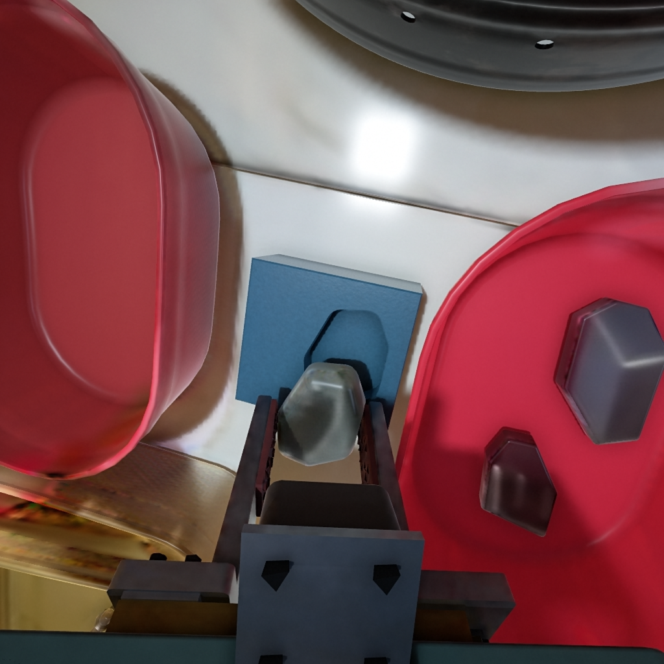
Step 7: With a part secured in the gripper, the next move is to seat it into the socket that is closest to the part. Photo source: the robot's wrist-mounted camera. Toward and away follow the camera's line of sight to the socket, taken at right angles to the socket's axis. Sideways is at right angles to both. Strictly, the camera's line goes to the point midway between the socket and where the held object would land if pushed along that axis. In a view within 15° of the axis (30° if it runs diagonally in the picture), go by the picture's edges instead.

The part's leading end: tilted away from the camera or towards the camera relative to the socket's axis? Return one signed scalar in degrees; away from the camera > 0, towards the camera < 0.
-4
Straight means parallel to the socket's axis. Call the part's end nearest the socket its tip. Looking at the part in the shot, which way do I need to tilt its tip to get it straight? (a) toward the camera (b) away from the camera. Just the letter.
b
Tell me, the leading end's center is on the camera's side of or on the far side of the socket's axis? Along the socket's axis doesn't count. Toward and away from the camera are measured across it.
far side
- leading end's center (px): [324, 403]
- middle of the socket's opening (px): [344, 359]
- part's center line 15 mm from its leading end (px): [315, 422]
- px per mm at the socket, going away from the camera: 2.2
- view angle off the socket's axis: 21°
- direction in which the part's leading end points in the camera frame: [0.20, -0.33, 0.92]
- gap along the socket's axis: 4.5 mm
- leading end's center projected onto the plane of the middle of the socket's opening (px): [326, 398]
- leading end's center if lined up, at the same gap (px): [342, 362]
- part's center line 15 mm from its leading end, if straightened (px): [315, 419]
